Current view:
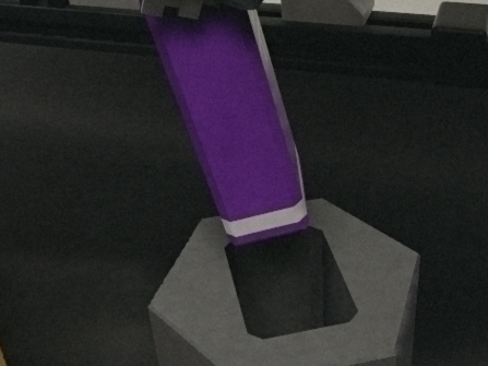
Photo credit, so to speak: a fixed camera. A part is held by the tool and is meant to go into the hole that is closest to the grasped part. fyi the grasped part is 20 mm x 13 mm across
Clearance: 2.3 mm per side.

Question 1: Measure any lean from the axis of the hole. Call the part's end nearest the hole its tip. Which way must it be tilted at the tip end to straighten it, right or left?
left
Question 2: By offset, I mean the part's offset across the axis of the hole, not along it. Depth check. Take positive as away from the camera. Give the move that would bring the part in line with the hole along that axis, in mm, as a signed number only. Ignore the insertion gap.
-8.8
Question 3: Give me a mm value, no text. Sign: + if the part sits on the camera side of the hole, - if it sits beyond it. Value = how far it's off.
-8.8
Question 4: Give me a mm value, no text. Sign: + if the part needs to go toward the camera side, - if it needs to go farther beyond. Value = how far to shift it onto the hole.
8.8
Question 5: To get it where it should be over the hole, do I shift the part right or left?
right
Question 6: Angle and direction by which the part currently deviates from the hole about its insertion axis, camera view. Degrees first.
9° clockwise
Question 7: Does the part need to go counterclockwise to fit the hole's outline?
Yes
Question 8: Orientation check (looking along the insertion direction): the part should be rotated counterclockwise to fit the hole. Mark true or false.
True
